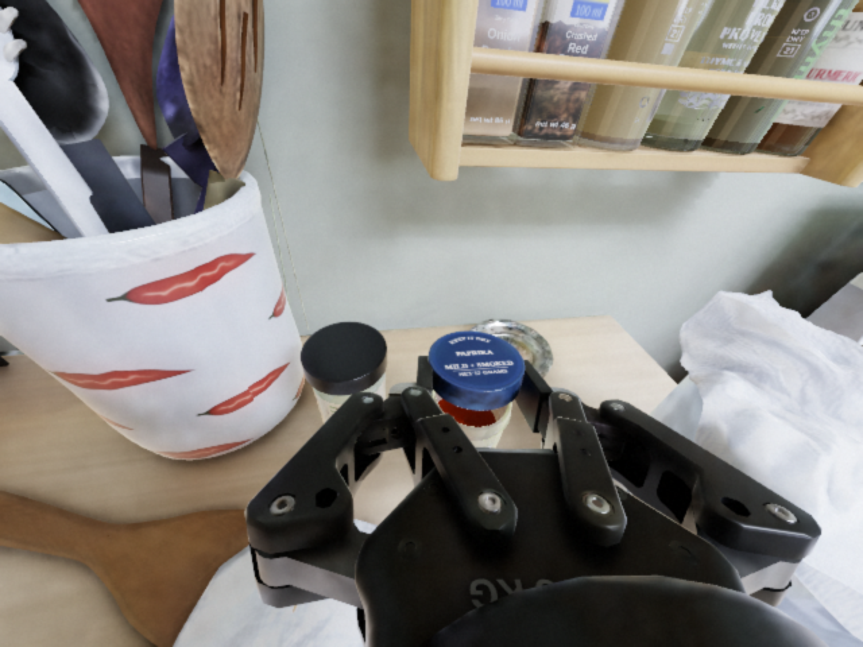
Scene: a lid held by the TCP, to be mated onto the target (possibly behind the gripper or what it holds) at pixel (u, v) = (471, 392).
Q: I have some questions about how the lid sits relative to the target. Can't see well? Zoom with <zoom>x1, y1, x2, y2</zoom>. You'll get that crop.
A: <zoom>410, 310, 550, 450</zoom>
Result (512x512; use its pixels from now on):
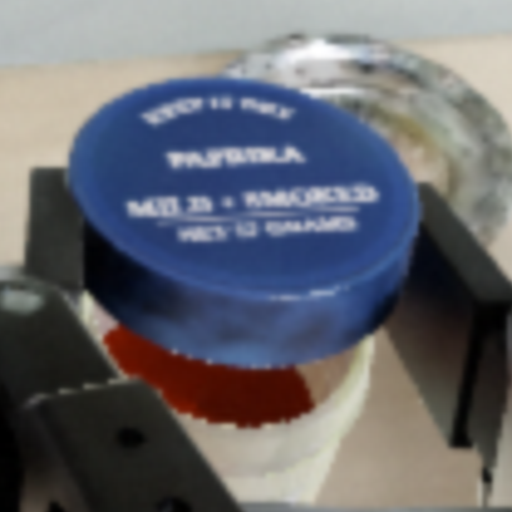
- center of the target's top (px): (226, 301)
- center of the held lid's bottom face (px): (230, 236)
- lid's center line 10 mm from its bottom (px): (239, 184)
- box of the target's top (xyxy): [79, 189, 374, 437]
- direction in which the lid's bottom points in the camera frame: [-0.05, 0.85, 0.53]
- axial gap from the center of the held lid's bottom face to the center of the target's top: 11.6 mm
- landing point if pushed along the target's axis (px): (218, 283)
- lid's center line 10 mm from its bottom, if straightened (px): (242, 192)
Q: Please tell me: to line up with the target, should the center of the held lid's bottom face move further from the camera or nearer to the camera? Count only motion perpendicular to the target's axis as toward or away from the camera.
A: nearer
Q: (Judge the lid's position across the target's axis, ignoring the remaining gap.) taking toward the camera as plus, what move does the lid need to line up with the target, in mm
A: +2.8 mm
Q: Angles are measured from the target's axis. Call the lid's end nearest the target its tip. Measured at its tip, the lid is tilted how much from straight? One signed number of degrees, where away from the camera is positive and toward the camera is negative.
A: -8°
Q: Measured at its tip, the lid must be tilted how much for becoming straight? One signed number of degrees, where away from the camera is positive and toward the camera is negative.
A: +8°
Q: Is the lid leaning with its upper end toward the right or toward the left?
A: Its upper end is leaning toward the left.
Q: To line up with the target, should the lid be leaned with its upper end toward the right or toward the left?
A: Its upper end should be leaned toward the right.
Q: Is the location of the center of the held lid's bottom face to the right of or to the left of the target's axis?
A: left
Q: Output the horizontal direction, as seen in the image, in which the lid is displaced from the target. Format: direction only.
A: left
